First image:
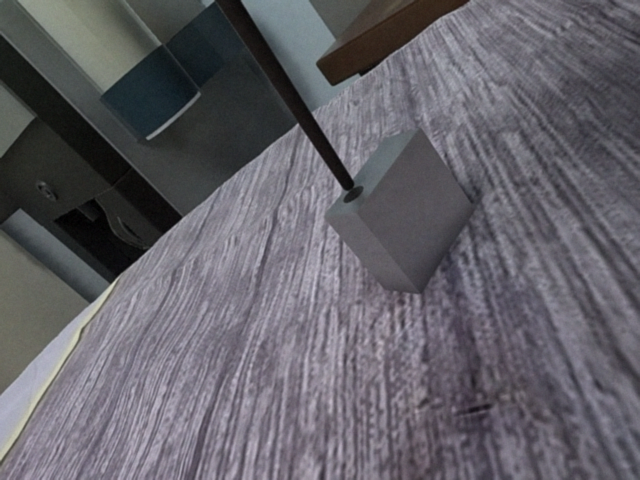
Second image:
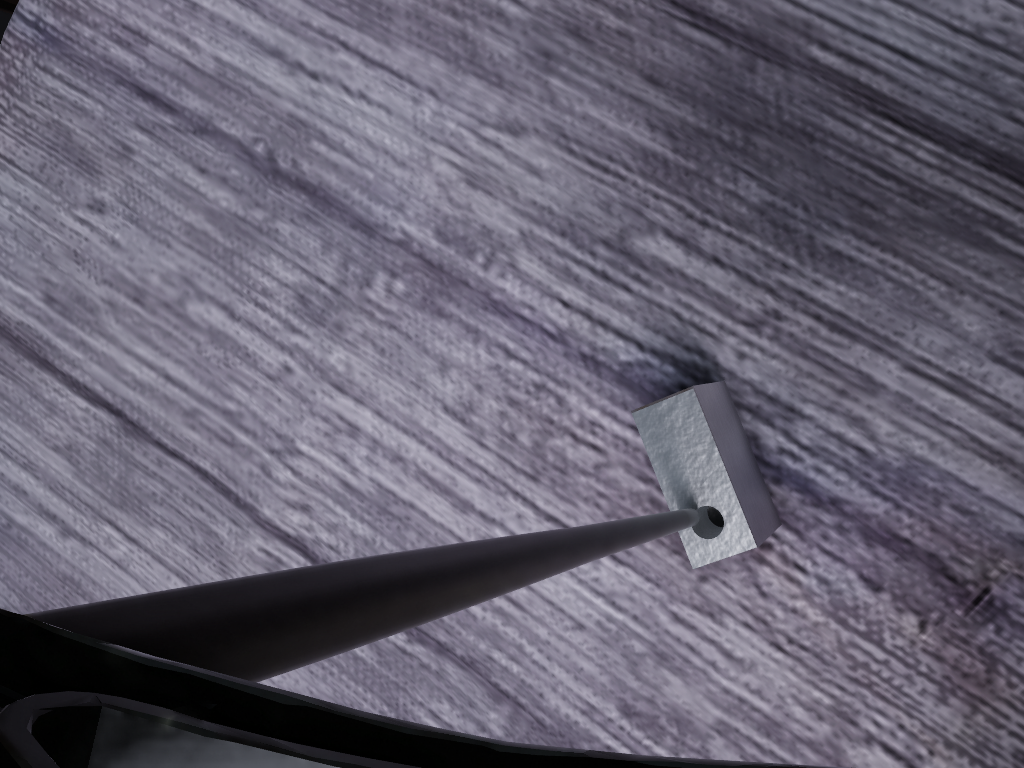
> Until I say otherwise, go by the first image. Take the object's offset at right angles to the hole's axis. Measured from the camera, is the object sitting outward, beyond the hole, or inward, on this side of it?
Outward
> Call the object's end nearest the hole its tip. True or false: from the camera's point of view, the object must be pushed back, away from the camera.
False
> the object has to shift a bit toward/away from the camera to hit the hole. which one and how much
toward, 3 mm
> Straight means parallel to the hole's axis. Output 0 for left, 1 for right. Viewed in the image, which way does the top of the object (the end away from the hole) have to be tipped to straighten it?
0
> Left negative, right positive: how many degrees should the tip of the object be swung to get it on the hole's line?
5°
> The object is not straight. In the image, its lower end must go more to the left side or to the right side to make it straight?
right
